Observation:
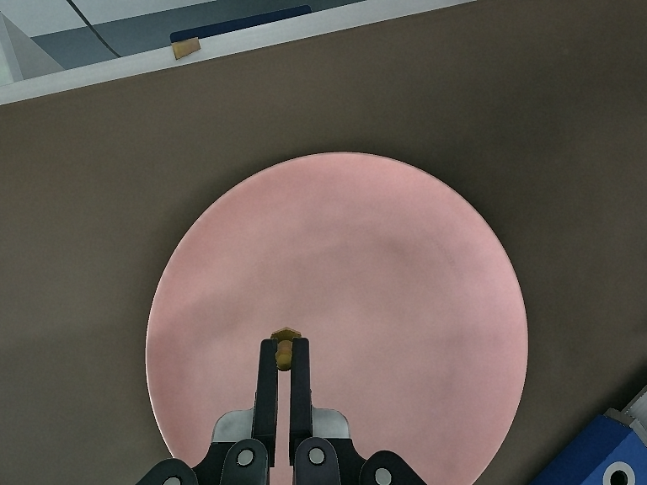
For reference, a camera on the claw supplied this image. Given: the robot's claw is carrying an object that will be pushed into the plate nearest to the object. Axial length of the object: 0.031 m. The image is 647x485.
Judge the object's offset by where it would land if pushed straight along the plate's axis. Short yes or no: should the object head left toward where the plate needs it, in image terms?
No
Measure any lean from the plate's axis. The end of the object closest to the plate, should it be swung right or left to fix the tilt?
It should be swung left.
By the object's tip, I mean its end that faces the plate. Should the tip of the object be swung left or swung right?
It should be swung left.
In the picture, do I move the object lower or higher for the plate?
Move it lower in the picture.
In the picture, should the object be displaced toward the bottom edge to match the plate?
Yes
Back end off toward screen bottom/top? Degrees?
Toward screen top, 4°
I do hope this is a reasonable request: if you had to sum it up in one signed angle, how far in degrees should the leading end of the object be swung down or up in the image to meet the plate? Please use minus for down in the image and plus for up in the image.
+4°
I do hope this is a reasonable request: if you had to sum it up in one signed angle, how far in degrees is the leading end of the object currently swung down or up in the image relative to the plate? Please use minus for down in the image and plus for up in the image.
-4°
